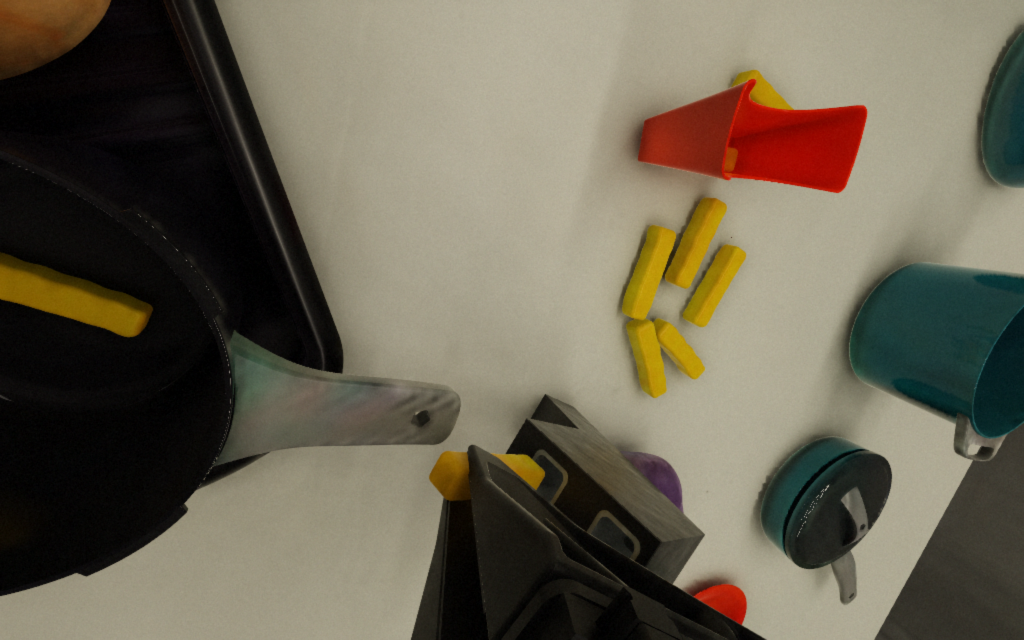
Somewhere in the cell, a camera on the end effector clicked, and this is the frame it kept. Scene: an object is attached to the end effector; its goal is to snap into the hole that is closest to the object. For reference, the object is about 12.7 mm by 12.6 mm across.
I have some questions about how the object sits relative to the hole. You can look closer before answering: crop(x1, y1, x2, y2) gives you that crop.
crop(480, 430, 590, 540)
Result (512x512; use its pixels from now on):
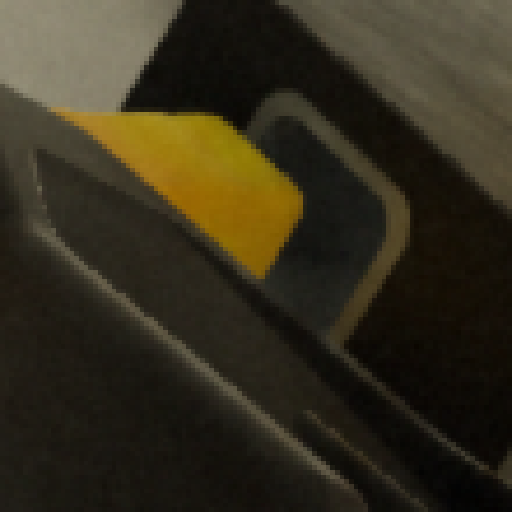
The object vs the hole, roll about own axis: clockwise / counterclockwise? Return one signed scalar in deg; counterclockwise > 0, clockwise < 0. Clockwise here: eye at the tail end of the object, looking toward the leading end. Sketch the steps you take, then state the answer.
Across its leading end, its midline runs from [214, 260] to [273, 159]
Matched to the hole, that would run from [213, 259] to [274, 160]
So it's rolled about 1° counterclockwise
=> 1
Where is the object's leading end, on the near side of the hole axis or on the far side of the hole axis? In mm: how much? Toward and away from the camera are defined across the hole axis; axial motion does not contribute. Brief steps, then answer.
Leading end at [243, 210], hole at [293, 232]
Gap along the axis ≈ 2.1 mm
Pushed straight in, it lands at [257, 210]
Its miss has a component of 36.8 px to the far side
Scale that way ≈ 9.31 px/mm
Offset = 36.8 / 9.31 = 4.0 mm
=> far side, 4.0 mm
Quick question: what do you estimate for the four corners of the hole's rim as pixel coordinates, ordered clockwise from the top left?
[281, 102], [400, 217], [306, 369], [194, 247]
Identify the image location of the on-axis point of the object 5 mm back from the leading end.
[212, 210]
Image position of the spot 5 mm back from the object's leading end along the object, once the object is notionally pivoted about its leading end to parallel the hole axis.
[209, 207]
